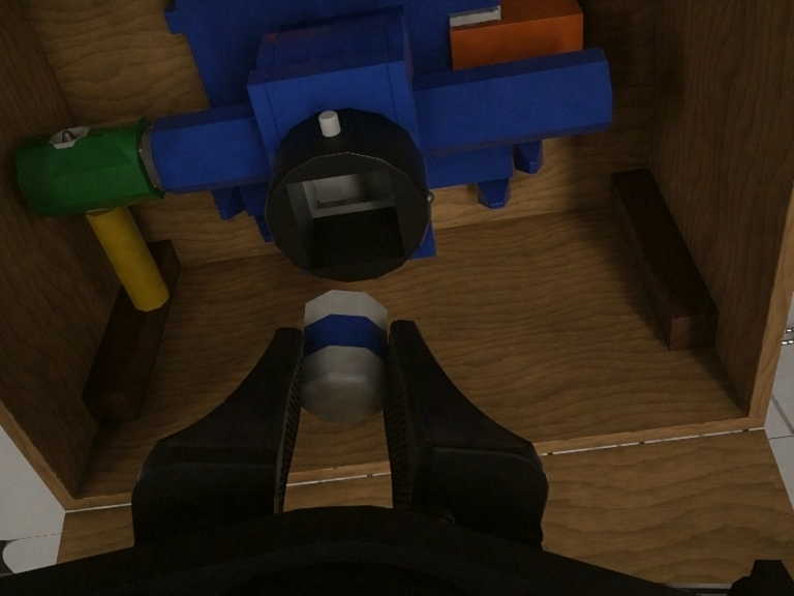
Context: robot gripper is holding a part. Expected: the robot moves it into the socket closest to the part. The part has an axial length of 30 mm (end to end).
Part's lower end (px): (345, 311)
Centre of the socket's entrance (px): (347, 222)
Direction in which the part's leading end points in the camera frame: [-0.02, -0.77, 0.64]
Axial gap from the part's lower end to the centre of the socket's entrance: 18 mm
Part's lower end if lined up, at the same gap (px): (346, 263)
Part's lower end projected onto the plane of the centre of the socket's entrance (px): (346, 269)

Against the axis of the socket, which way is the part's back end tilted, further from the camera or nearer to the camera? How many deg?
9° further

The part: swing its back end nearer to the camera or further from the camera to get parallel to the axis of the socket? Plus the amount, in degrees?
9° nearer

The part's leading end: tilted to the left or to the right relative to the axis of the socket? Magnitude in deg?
0°

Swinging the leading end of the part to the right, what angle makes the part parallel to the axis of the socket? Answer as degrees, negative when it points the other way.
0

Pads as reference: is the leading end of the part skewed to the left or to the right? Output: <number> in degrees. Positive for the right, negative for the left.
0

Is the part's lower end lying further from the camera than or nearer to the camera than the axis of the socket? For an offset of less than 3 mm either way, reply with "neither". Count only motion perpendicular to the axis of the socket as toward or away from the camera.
Further

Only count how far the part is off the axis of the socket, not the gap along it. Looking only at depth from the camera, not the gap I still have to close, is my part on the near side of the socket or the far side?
It's on the far side.
